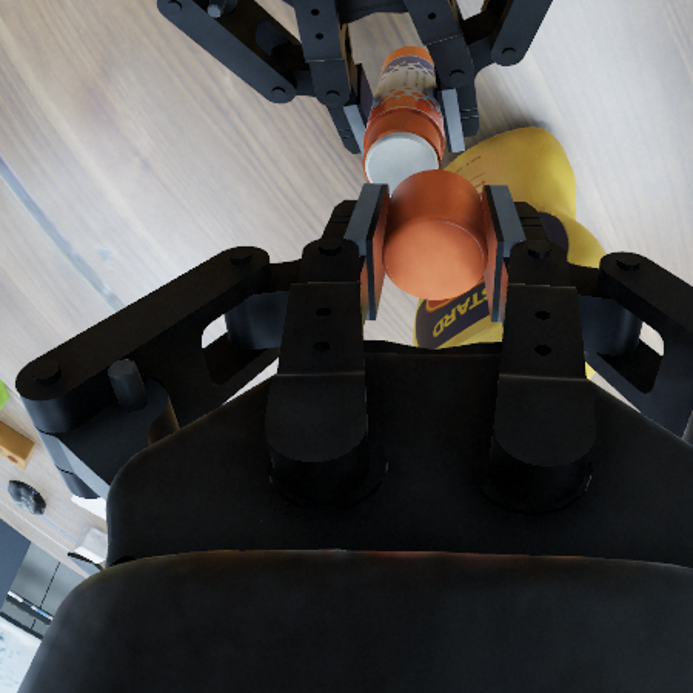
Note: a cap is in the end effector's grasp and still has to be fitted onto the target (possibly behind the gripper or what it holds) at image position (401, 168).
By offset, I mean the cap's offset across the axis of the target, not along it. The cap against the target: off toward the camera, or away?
away

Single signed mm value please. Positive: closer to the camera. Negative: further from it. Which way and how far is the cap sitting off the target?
-5.0
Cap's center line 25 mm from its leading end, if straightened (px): (435, 263)
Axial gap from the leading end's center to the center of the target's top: 15.6 mm
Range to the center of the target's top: 17.3 cm
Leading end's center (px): (435, 211)

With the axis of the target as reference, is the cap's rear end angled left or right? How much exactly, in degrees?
0 degrees
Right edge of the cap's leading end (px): (482, 213)
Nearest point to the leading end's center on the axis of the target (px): (398, 193)
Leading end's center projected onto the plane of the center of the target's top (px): (435, 184)
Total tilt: 0 degrees
